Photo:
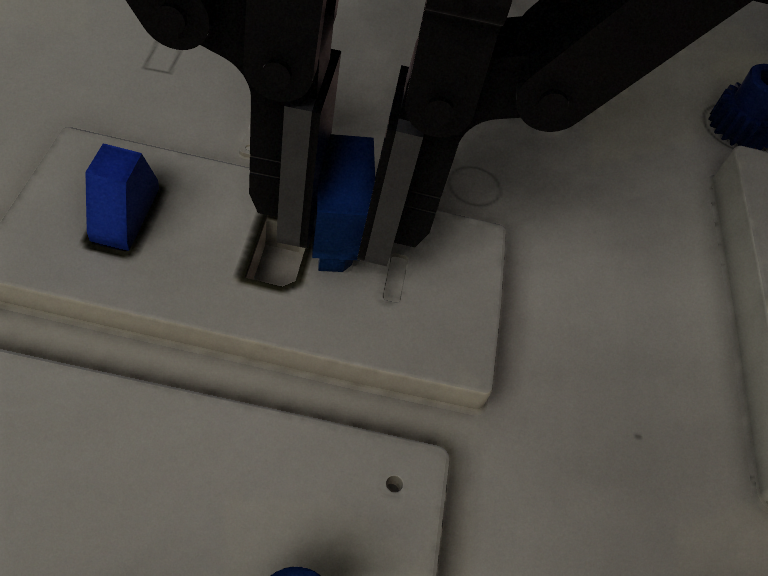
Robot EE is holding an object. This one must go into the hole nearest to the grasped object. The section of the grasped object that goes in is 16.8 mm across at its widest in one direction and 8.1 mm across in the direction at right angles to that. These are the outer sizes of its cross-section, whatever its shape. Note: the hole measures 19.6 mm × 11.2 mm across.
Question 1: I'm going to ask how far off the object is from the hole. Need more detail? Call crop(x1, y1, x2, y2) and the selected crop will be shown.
crop(190, 50, 500, 360)
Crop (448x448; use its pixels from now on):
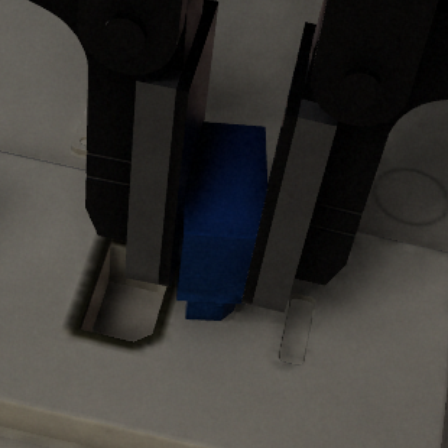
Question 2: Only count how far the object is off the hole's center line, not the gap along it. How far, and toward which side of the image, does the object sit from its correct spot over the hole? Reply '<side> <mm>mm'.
right 13.0mm
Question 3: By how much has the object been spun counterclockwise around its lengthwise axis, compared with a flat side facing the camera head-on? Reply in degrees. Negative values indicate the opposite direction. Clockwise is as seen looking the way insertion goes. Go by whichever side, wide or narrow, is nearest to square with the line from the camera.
7
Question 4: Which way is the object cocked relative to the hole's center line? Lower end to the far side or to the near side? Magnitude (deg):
6° to the far side
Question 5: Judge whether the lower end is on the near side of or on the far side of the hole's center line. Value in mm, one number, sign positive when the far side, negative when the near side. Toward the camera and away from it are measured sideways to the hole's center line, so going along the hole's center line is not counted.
3.1
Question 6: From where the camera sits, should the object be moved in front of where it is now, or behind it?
in front
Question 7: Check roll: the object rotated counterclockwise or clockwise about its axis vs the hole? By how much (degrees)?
12° counterclockwise
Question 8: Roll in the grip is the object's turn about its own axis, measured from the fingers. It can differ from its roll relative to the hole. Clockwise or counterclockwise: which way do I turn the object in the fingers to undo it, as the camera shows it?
clockwise
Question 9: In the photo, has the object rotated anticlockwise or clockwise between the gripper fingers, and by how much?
It has rotated 11° anticlockwise between the fingers.
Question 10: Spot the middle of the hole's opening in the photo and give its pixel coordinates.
[129, 289]
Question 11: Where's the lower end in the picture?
[210, 277]
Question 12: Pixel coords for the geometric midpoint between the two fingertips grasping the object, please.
[221, 223]
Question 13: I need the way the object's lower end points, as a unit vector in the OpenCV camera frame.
[-0.15, 0.50, 0.86]
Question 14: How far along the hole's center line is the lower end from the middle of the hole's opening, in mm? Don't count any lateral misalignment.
1.5 mm
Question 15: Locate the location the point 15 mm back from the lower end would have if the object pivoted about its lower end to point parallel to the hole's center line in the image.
[219, 216]
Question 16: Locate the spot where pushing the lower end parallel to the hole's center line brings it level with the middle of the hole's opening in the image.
[209, 283]
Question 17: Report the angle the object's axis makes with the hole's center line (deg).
6
